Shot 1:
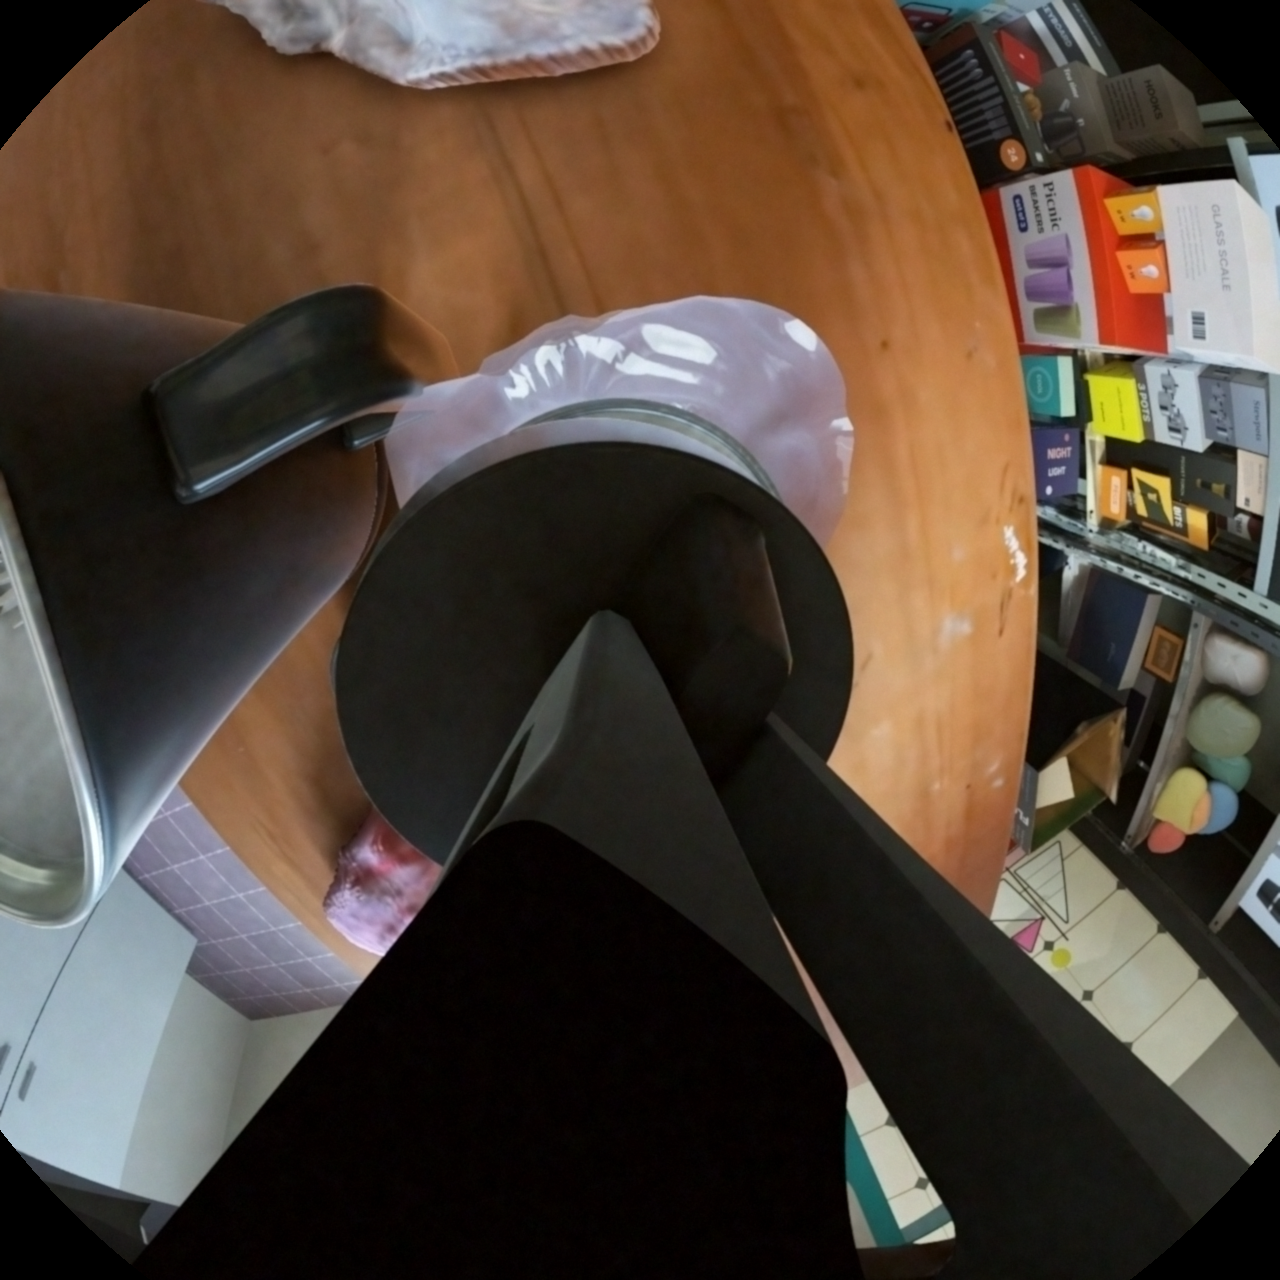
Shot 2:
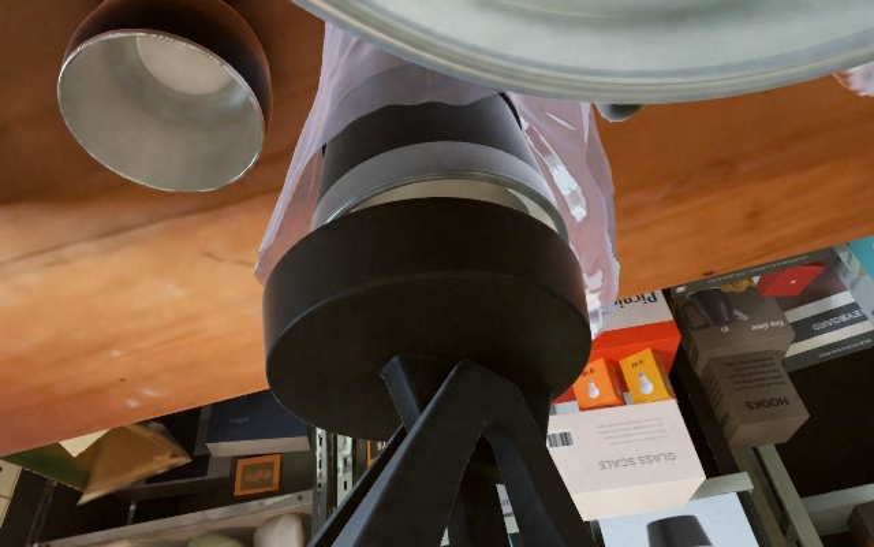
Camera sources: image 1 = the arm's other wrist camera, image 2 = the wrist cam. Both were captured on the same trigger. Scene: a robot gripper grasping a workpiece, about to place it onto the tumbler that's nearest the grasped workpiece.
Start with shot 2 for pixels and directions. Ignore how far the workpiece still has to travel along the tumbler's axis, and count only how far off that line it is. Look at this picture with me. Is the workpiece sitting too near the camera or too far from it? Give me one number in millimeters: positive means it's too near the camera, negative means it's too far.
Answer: +7.4 mm
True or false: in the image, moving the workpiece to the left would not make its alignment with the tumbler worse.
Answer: False
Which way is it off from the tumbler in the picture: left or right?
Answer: Left
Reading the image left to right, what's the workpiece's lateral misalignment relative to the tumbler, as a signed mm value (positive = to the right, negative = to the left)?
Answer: -4.8 mm
